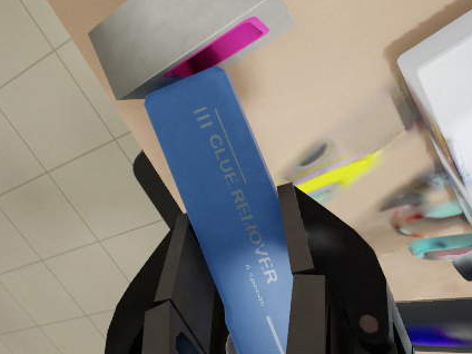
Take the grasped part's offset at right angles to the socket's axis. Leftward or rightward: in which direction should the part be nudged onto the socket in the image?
Rightward

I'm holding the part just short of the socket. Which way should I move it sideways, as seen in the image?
Right.

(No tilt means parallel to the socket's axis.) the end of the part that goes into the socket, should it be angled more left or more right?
left

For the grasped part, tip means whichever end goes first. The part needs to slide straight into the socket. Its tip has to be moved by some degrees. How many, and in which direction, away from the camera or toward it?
10 degrees, away from the camera.

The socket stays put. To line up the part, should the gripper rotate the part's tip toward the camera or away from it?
Rotate the tip 10° away from the camera.
